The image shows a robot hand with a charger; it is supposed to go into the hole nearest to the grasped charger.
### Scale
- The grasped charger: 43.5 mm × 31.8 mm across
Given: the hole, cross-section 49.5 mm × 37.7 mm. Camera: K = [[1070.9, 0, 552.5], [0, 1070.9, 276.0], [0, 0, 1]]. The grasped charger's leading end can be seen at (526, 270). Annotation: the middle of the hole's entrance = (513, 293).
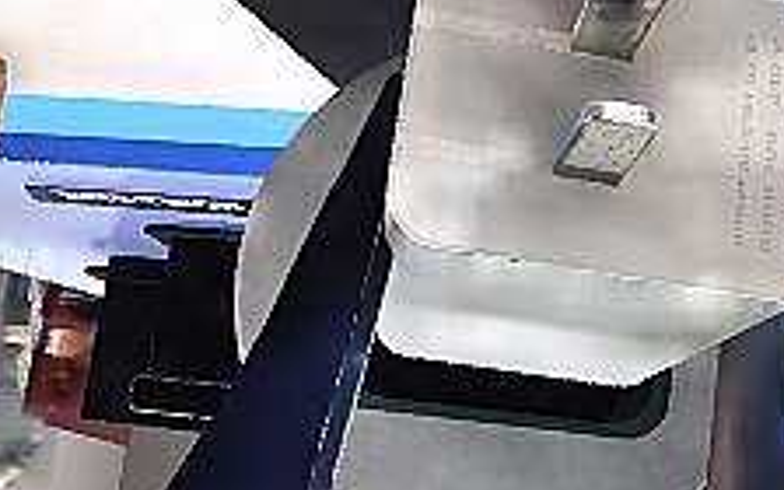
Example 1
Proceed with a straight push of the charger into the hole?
Not yet. Swing the charger's back end 3° left and 4° down in the image, pivoting on its leading end. Shift the charger 2 mm down in the image. Then guide it straight in.
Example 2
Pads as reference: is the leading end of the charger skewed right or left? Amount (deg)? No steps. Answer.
right, 1°
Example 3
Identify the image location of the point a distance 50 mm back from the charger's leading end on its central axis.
(595, 169)
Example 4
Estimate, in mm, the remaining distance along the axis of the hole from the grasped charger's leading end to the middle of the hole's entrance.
Unclear when looking along the axis: roughly 0 to 11 mm. A look from the side would help.
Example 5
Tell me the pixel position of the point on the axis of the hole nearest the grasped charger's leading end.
(517, 286)
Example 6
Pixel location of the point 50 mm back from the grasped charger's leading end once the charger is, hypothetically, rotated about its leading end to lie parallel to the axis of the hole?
(569, 197)
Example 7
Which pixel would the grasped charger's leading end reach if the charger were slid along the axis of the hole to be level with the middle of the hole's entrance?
(522, 278)
